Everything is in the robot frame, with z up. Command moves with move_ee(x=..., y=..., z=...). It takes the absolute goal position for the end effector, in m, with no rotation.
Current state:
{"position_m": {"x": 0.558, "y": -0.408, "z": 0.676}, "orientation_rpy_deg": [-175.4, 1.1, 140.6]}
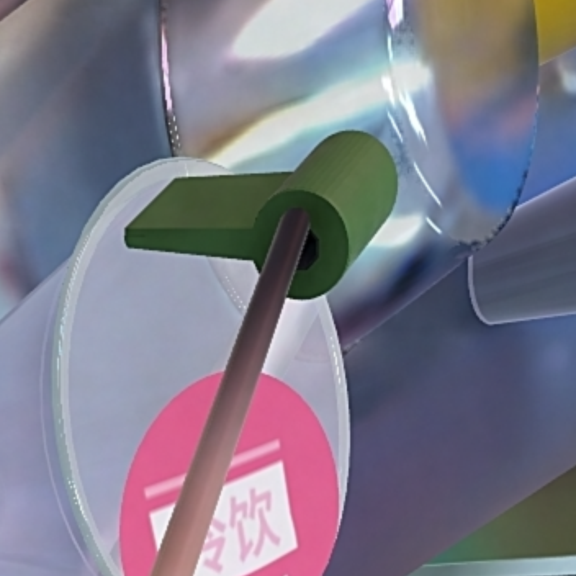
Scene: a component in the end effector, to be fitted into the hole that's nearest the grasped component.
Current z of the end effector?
0.676
